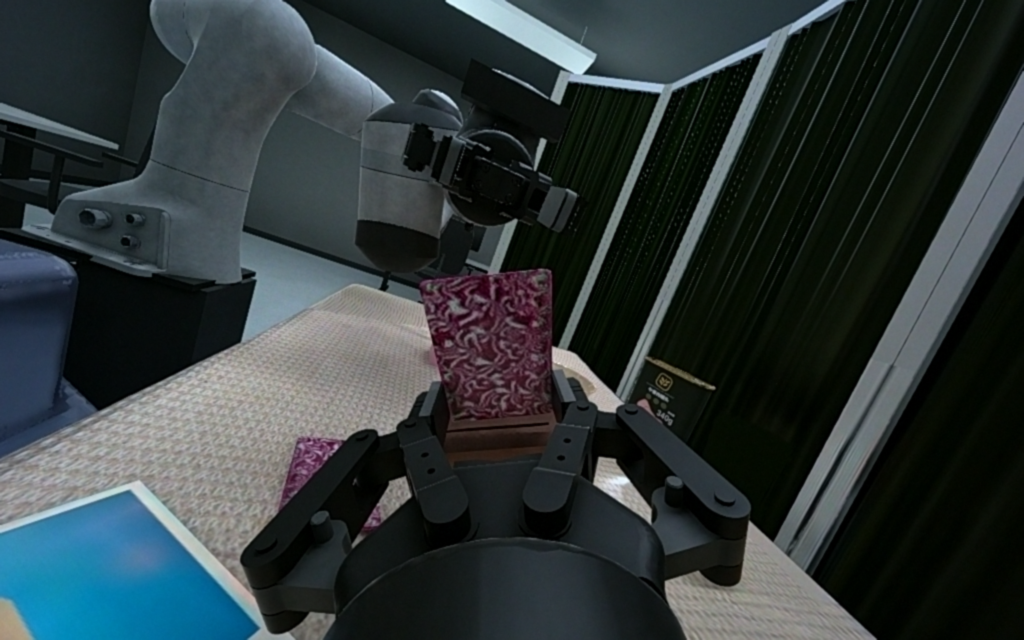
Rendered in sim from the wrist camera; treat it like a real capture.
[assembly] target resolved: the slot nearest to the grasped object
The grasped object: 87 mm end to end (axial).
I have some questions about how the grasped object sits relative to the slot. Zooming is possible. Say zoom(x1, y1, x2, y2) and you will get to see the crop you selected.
zoom(410, 270, 620, 480)
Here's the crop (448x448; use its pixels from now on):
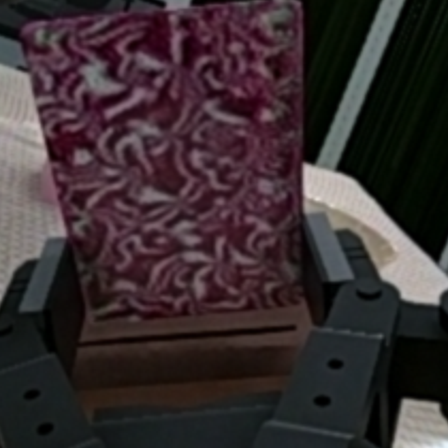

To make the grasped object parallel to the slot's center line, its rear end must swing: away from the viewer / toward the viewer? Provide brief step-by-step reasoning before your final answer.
If it were straight, the grasped object would be seen about 35° from end-on
It's seen about 43° from end-on
Its rear end leans 43 - 35 = 8° away from the viewer, so its leading end points toward the viewer
Final answer: toward

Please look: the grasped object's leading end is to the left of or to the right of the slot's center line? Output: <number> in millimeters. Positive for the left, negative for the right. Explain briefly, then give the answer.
Leading end at (196, 314), slot at (187, 336)
Gap along the axis ≈ 6.4 mm
Pushed straight in, it lands at (197, 328)
Its miss has a component of 10.3 px to the right
Scale that way ≈ 3.78 px/mm
Offset = 10.3 / 3.78 = 2.7 mm
Final answer: -2.7

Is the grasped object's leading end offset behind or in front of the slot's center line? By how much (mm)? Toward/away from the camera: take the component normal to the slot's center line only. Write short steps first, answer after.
Leading end at (196, 314), slot at (187, 336)
Gap along the axis ≈ 6.4 mm
Pushed straight in, it lands at (197, 328)
Its miss has a component of 6.3 px away from the viewer
Scale that way ≈ 3.28 px/mm
Offset = 6.3 / 3.28 = 1.9 mm
Final answer: behind, 1.9 mm

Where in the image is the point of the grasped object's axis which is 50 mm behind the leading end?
(178, 160)

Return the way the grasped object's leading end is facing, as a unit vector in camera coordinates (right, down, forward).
[0.07, 0.84, 0.53]

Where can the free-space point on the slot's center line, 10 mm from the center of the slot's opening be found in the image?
(185, 313)

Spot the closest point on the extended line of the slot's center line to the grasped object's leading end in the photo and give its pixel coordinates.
(186, 321)
